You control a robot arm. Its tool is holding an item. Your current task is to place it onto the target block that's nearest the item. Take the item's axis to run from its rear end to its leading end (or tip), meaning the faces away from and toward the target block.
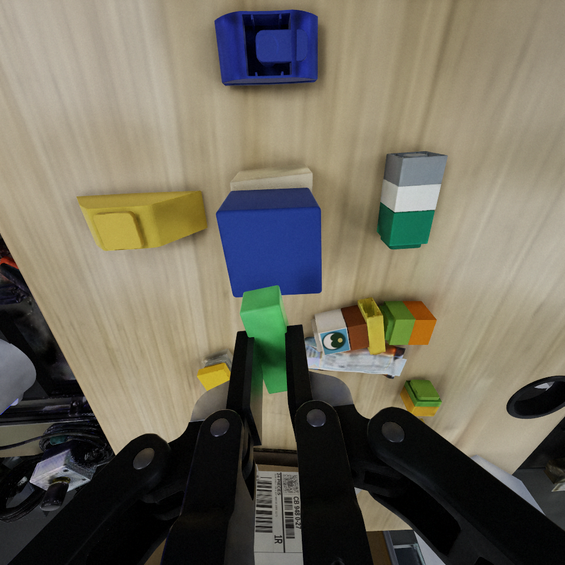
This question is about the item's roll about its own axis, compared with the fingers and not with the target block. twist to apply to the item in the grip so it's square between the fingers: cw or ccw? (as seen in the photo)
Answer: cw
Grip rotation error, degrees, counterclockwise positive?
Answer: +5°
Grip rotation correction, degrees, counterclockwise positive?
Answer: -5°
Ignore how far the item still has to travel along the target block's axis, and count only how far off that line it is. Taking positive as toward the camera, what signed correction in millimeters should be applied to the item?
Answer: +21.6 mm
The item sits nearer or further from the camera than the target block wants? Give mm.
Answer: Further, 21.6 mm.
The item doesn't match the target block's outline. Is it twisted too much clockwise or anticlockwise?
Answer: anticlockwise
